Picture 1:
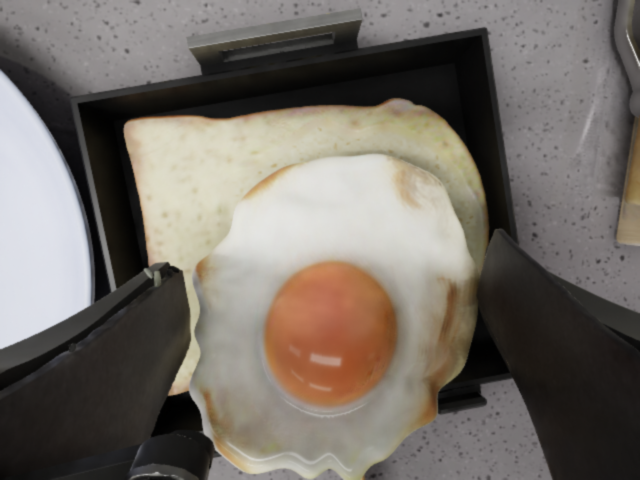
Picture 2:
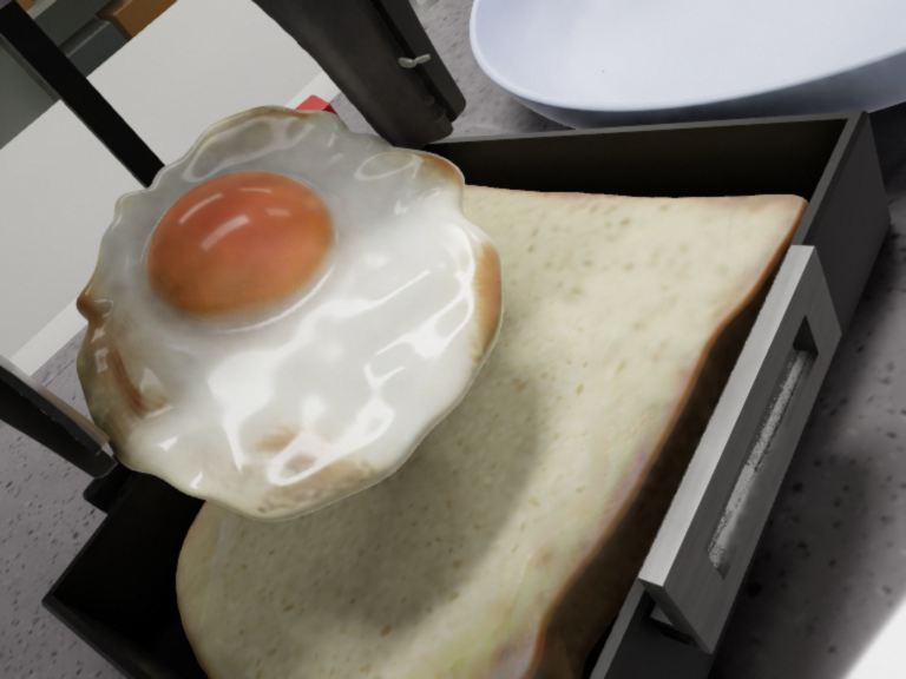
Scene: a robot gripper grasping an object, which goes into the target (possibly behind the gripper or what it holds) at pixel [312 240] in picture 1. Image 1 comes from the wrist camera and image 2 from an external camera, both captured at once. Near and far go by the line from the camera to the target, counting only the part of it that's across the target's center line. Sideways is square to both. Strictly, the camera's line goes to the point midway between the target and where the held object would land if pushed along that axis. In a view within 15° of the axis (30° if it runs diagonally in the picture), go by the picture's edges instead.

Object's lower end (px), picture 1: (334, 303)
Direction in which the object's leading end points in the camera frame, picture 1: [0.11, 0.26, 0.96]
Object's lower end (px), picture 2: (277, 291)
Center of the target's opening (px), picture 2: (418, 375)
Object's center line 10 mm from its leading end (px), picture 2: (260, 258)
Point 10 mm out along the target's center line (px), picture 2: (394, 346)
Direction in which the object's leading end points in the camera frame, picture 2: [0.17, 0.61, 0.77]
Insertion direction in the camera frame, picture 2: [0.48, 0.63, 0.62]
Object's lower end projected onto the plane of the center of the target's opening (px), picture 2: (353, 374)
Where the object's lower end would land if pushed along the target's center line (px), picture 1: (329, 288)
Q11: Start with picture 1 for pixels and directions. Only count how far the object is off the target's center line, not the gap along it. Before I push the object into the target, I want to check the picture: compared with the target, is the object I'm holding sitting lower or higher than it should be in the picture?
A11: lower
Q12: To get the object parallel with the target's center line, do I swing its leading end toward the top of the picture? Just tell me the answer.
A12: Yes
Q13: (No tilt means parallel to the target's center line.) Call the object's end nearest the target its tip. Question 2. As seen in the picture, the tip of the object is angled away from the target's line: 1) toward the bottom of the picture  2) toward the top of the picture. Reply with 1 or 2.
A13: 1
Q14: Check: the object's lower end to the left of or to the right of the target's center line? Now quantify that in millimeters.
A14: 6 mm right
